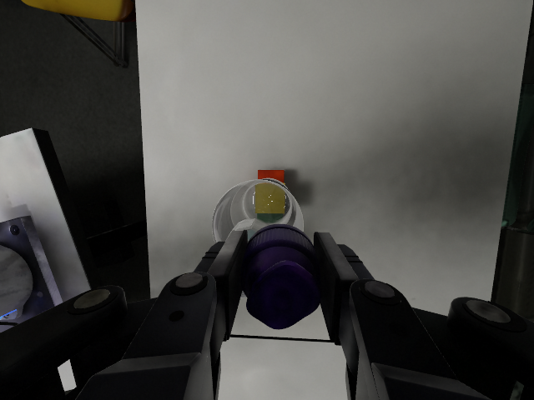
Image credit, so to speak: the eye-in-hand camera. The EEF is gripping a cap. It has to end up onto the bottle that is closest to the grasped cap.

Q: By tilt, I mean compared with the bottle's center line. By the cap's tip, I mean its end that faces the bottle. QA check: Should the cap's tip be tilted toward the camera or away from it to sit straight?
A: The tip should be tilted 6° away from the camera.
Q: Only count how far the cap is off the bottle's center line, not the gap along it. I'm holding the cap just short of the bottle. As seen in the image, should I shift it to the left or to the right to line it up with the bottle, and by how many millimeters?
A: To the left, 16.1 mm
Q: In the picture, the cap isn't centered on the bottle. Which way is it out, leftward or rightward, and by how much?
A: Rightward, 16.1 mm
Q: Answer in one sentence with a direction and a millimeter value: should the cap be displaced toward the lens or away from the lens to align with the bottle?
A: It should be displaced 5.9 mm away from the lens.
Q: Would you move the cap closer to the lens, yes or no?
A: No
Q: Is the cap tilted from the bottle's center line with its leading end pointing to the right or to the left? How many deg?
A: 1 degree left
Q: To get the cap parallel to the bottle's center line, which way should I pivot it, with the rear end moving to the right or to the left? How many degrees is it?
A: 1 degree left
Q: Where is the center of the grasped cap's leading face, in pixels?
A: (279, 257)
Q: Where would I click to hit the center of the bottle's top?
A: (247, 251)
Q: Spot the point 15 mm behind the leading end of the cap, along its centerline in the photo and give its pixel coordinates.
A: (280, 276)
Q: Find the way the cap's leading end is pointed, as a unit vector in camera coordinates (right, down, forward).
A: [0.05, -0.21, 0.98]
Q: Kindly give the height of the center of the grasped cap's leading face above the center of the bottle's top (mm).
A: 14.0
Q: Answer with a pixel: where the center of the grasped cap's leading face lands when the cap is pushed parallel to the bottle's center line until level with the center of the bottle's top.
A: (279, 247)
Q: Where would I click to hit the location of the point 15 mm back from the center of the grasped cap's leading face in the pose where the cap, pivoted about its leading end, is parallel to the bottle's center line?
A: (280, 272)
